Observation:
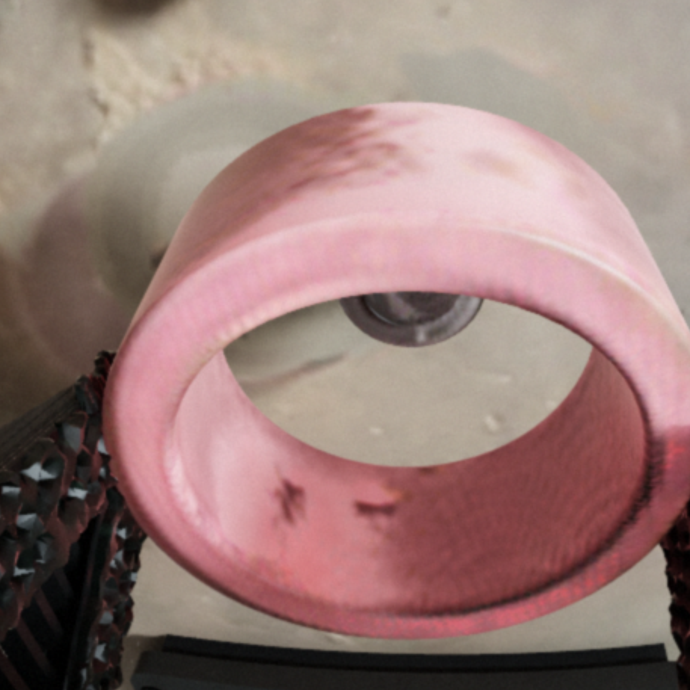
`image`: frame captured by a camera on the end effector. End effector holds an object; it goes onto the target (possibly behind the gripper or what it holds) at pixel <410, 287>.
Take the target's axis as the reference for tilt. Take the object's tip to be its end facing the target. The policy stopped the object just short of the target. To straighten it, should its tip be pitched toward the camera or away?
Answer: Its tip should be pitched away from the camera.
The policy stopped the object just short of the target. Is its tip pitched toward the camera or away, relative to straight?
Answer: Its tip is pitched toward the camera.
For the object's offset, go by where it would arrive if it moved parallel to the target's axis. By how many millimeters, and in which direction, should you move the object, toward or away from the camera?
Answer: 10.4 mm away from the camera
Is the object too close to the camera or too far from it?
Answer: Too close
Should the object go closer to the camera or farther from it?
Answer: Farther
